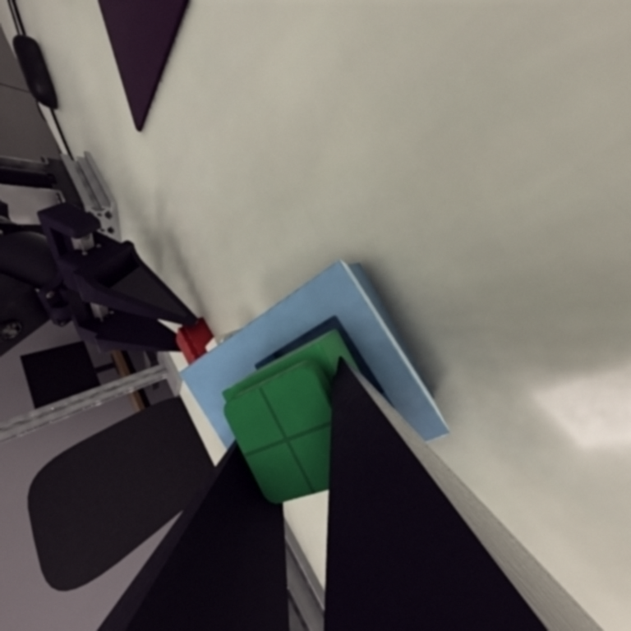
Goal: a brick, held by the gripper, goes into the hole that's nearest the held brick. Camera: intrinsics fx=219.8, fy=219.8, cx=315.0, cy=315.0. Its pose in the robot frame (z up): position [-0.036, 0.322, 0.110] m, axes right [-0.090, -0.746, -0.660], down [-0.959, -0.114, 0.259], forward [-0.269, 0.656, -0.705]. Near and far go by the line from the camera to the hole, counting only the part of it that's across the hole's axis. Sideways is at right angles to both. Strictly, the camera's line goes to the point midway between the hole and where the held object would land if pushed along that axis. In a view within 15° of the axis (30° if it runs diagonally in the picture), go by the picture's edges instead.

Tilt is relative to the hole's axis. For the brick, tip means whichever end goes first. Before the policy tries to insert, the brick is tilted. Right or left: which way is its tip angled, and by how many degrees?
Right, 3 degrees
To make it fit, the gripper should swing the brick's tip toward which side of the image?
Left
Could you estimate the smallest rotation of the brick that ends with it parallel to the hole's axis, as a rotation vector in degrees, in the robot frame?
[2, -2, -2]
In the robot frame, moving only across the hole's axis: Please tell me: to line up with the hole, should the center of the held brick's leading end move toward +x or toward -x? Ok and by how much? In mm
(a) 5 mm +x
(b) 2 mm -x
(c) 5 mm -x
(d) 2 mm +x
d
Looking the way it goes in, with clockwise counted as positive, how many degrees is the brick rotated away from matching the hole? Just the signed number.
+3
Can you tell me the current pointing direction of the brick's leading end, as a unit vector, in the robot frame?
[-0.19, 0.42, -0.89]
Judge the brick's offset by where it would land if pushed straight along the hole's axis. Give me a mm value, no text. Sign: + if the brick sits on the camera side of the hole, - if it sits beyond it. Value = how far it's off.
-2
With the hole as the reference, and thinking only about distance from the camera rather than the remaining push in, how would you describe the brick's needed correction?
Closer to the camera
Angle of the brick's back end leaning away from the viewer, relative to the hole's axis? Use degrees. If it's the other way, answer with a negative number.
-1
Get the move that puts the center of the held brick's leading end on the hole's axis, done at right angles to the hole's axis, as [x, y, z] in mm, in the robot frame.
[1.7, -0.2, -0.4]
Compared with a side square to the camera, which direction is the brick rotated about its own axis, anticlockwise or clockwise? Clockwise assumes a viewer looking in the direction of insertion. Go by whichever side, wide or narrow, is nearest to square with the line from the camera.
clockwise
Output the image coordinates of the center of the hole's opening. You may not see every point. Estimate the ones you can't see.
(319, 385)
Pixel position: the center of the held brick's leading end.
(317, 393)
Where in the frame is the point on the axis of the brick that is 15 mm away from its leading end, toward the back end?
(301, 418)
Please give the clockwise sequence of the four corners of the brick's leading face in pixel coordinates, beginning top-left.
(258, 368), (336, 328), (386, 421), (301, 451)
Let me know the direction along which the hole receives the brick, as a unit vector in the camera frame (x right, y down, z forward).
[0.25, -0.14, 0.96]
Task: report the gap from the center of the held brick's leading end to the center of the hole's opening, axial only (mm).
2
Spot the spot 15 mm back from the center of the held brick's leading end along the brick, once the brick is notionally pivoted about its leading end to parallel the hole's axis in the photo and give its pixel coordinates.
(303, 420)
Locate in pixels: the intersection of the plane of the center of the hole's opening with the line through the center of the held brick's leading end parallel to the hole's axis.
(318, 390)
